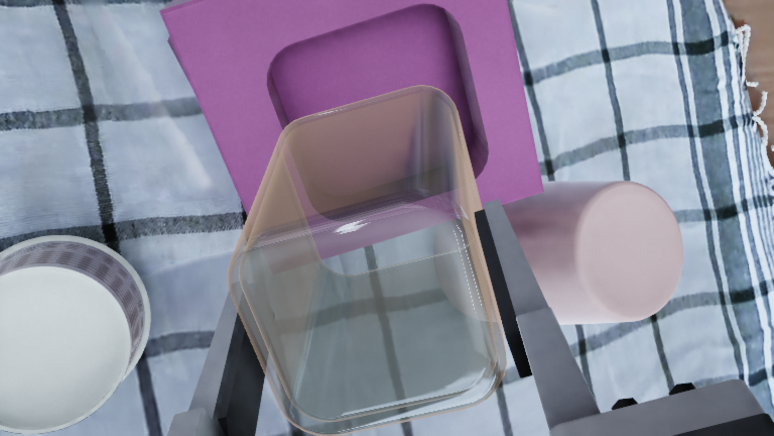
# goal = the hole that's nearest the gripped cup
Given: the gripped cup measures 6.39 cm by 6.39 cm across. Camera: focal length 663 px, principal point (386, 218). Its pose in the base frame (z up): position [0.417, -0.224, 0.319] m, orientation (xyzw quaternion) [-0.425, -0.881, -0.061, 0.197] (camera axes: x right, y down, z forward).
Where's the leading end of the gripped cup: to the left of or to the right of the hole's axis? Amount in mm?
6.5 mm left
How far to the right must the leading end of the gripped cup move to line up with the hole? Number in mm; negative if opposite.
6.5
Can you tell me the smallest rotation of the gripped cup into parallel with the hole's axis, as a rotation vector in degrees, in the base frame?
[-6, -3, 4]
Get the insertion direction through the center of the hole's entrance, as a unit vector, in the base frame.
[-0.54, -0.10, -0.84]
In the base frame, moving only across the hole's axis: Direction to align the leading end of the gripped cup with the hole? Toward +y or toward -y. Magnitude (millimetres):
13.5 mm -y
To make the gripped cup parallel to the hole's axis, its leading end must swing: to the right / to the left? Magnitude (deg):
7° left
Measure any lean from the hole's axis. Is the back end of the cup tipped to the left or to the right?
left
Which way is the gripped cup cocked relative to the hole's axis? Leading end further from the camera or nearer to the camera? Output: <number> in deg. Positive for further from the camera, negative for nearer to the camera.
5
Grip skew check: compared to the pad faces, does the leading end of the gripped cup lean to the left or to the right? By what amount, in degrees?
0°
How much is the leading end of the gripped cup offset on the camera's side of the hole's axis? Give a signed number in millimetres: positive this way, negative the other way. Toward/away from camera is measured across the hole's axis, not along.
-19.9
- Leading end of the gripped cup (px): (382, 187)
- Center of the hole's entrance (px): (382, 120)
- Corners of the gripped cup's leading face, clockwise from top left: (266, 126), (448, 75), (491, 244), (325, 285)
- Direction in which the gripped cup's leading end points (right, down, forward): [0.02, -0.39, 0.92]
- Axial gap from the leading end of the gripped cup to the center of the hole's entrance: 12.3 mm
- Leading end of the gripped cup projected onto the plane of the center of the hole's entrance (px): (379, 174)
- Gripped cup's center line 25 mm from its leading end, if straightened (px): (390, 218)
